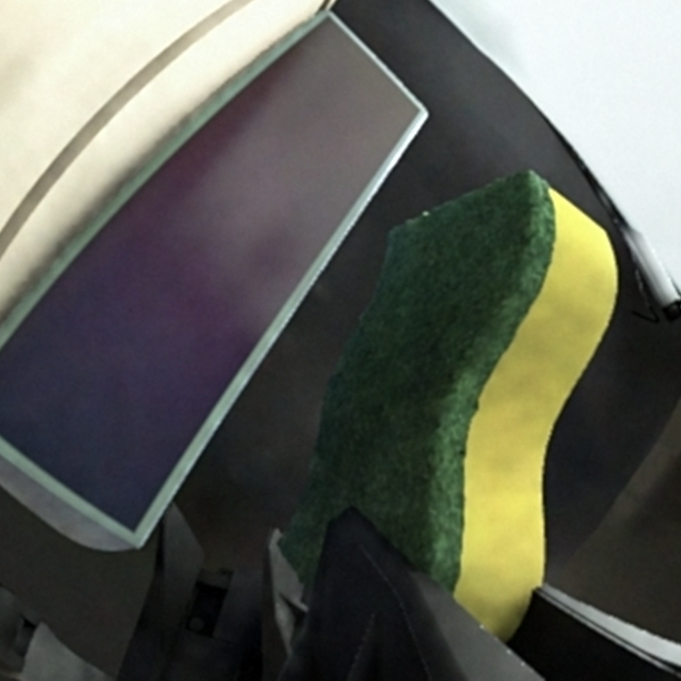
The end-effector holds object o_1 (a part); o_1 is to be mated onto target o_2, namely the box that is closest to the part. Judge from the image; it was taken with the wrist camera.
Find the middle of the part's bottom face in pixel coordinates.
(381, 389)
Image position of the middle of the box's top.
(257, 305)
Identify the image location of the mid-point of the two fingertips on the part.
(389, 523)
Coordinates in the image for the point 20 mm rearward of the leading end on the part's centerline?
(449, 415)
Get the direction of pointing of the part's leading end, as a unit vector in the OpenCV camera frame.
[-0.85, -0.44, -0.28]
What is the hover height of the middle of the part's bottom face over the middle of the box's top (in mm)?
30
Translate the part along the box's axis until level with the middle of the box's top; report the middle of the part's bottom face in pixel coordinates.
(281, 307)
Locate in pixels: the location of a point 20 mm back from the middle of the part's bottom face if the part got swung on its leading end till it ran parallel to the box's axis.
(436, 432)
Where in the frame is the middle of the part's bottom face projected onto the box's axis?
(345, 377)
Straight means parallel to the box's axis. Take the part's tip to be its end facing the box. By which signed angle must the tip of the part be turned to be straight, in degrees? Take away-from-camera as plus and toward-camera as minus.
-2°
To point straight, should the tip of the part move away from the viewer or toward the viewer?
toward
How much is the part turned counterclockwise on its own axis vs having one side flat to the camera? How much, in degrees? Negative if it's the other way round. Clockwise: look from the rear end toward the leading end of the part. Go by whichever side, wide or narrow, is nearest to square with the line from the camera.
-8
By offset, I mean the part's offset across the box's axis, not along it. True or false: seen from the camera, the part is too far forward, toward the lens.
True
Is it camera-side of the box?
Yes.
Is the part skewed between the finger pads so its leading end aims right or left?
left
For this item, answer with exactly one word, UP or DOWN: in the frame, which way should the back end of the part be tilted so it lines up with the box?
DOWN
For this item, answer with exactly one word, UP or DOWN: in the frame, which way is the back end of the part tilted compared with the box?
UP
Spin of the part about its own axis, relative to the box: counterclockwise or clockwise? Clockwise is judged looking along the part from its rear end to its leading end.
counterclockwise
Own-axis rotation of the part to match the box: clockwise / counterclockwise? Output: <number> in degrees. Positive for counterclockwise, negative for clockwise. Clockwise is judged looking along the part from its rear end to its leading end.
-7
